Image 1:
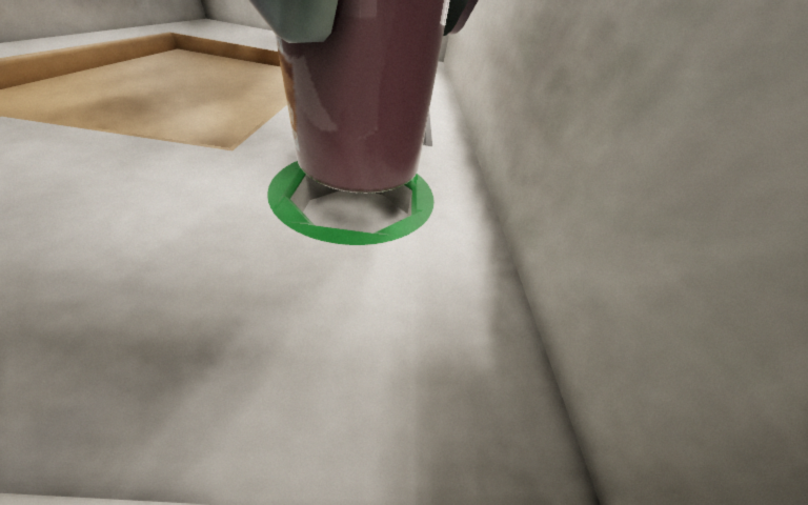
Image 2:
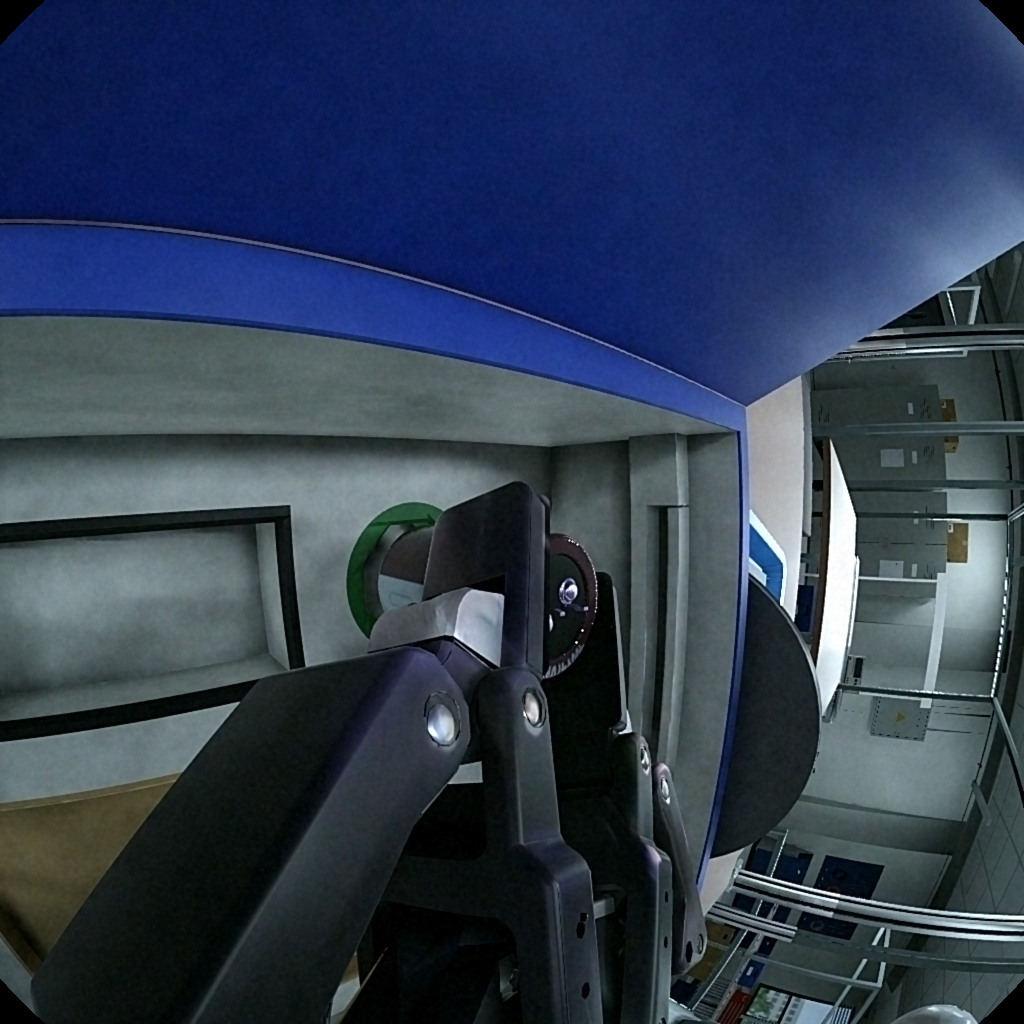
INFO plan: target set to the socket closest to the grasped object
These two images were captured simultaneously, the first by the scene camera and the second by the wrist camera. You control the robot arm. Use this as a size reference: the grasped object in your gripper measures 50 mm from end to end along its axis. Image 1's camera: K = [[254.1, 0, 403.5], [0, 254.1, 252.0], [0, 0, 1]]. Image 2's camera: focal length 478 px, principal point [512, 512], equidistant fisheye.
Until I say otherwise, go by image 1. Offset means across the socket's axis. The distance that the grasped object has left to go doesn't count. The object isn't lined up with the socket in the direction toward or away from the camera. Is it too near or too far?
Too far
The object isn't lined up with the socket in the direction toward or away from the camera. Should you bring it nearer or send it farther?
Nearer
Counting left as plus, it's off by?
-1.0 mm
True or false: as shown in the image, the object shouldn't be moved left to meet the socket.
False
